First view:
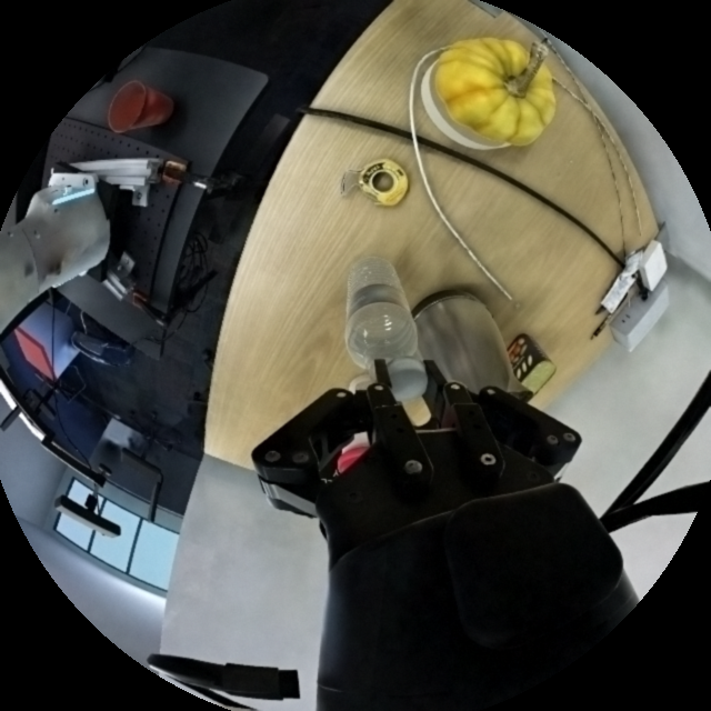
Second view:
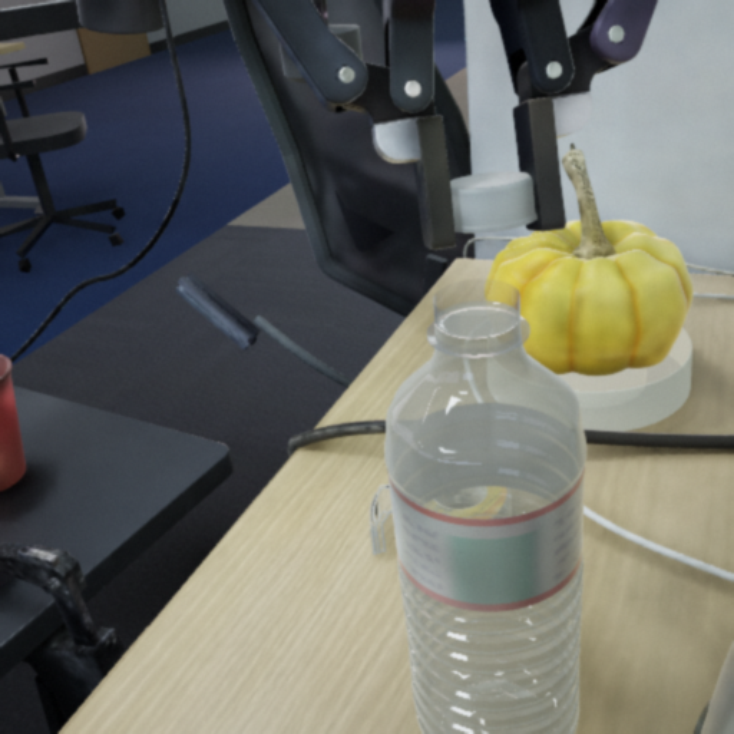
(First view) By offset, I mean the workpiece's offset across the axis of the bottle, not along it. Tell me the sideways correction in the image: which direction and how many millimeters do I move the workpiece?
Left, 12.5 mm

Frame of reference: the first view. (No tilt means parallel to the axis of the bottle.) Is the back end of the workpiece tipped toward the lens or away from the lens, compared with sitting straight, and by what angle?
Toward the lens, 7°

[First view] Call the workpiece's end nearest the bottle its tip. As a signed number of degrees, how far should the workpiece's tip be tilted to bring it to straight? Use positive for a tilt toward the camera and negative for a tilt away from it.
+7°

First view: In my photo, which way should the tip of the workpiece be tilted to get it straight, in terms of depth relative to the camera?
Toward the camera

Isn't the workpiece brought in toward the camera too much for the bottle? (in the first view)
Yes
